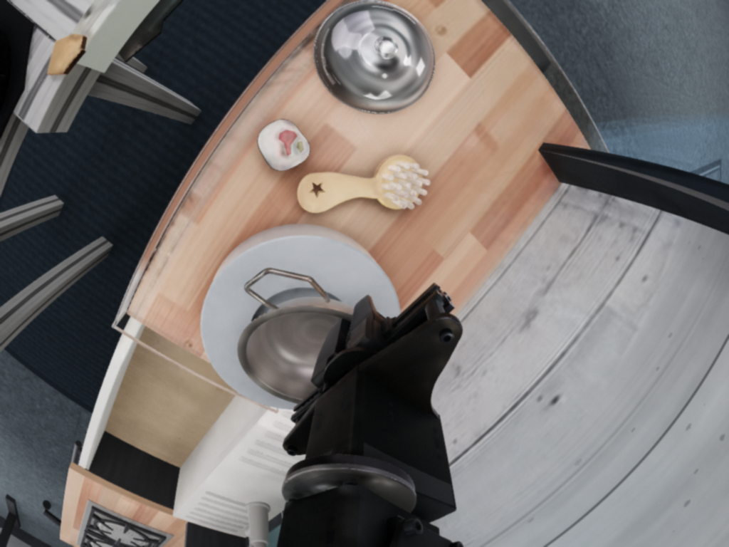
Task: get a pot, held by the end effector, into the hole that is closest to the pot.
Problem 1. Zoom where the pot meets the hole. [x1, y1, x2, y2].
[200, 230, 430, 460]
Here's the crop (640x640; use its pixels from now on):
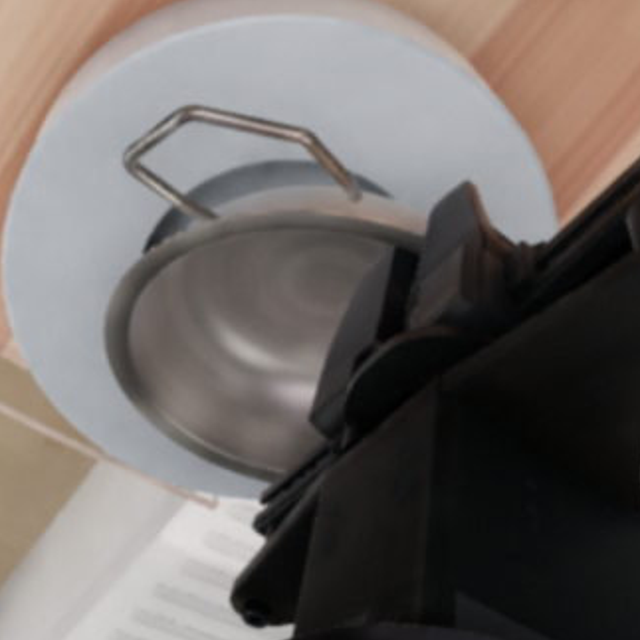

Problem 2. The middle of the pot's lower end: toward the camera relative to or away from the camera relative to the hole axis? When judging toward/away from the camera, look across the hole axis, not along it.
Toward

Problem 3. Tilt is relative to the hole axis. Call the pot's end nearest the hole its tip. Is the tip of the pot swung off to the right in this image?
Yes.

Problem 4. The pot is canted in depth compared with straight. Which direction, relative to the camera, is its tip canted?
Toward the camera

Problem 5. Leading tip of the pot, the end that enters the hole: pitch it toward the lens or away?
Away
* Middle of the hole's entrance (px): [286, 296]
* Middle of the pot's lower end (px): [331, 281]
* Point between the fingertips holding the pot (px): [454, 240]
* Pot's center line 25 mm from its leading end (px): [321, 362]
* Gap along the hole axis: 17.1 mm
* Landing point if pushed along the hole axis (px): [322, 246]
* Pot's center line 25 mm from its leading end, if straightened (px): [345, 340]
